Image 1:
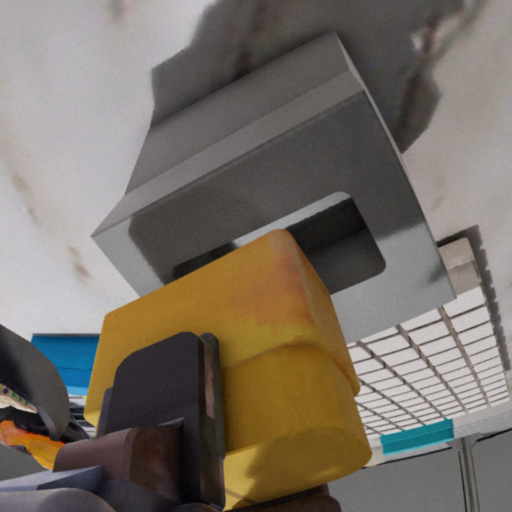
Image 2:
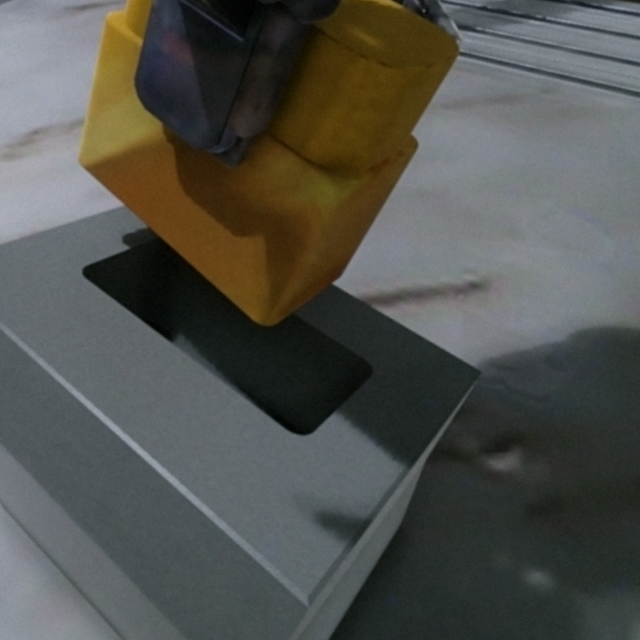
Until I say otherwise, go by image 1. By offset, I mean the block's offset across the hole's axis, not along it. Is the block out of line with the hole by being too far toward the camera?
No

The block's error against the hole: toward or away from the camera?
Away

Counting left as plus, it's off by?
16.8 mm

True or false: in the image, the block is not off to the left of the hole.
False

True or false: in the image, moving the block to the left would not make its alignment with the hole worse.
False

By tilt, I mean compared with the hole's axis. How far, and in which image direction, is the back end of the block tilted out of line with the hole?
12° to the right
